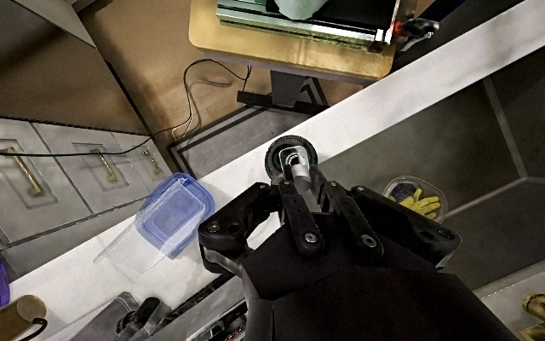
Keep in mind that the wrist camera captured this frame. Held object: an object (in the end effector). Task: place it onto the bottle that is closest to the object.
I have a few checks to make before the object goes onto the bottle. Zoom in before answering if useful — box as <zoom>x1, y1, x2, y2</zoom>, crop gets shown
<zoom>230, 120, 330, 220</zoom>
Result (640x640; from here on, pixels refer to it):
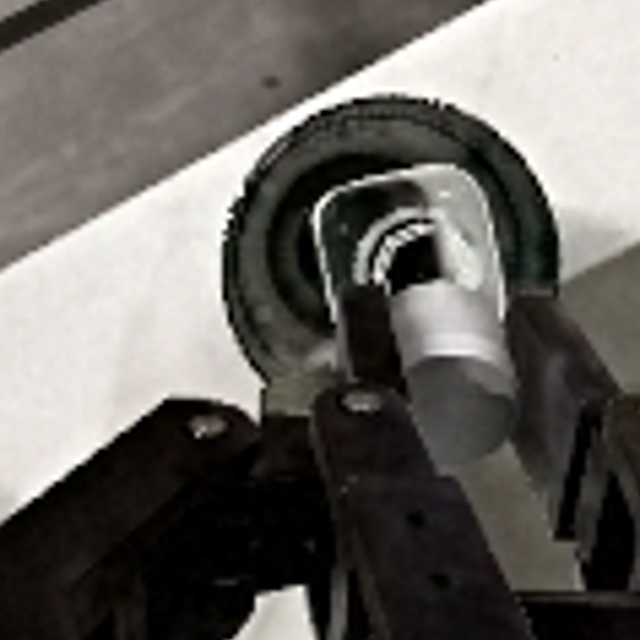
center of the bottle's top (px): (427, 275)
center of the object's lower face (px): (432, 338)
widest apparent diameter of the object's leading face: 141 px
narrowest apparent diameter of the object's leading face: 109 px
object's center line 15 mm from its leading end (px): (444, 397)
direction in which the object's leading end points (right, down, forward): [0.00, -0.60, 0.80]
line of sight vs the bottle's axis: 8°
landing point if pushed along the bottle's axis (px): (420, 327)
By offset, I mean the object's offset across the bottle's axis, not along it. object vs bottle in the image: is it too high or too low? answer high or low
low
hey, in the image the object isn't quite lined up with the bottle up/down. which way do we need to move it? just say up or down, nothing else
up
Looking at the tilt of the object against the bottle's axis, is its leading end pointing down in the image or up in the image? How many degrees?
up, 30°
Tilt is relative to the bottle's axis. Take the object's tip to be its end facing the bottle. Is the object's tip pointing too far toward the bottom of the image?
No
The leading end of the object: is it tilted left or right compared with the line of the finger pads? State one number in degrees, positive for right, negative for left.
0
